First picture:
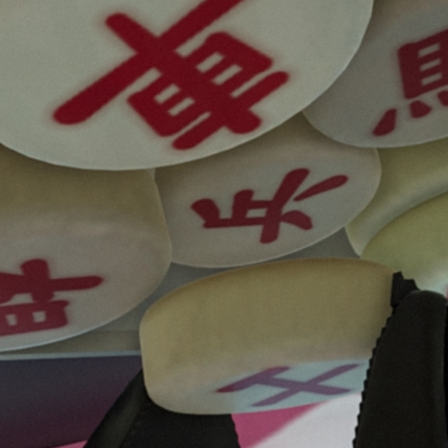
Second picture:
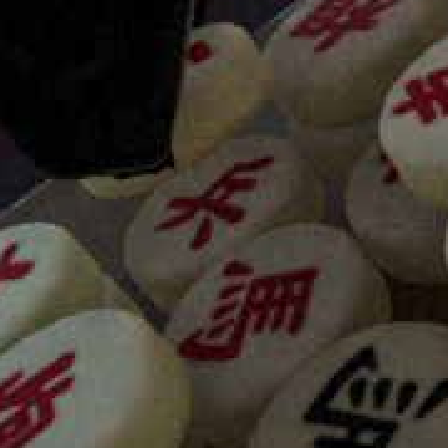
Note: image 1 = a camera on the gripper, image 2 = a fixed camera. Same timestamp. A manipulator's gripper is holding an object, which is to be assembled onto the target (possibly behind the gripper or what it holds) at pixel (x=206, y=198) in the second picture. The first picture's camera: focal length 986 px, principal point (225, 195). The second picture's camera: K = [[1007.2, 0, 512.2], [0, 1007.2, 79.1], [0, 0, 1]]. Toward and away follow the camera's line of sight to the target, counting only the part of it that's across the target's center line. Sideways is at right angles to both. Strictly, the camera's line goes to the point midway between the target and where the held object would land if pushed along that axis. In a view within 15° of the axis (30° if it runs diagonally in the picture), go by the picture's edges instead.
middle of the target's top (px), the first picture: (265, 217)
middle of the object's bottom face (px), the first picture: (272, 296)
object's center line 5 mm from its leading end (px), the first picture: (280, 346)
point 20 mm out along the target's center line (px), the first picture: (318, 398)
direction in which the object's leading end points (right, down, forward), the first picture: [-0.14, -0.92, 0.36]
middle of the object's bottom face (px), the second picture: (187, 135)
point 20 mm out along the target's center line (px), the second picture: (115, 86)
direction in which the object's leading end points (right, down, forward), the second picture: [0.43, 0.80, 0.41]
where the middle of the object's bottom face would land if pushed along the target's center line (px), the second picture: (228, 187)
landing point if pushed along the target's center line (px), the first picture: (247, 210)
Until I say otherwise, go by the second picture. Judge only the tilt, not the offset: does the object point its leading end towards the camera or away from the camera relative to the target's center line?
towards
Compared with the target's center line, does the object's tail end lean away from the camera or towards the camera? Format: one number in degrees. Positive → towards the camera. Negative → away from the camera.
-8
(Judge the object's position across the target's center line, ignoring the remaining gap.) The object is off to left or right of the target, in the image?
Right
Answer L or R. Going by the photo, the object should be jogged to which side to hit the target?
L
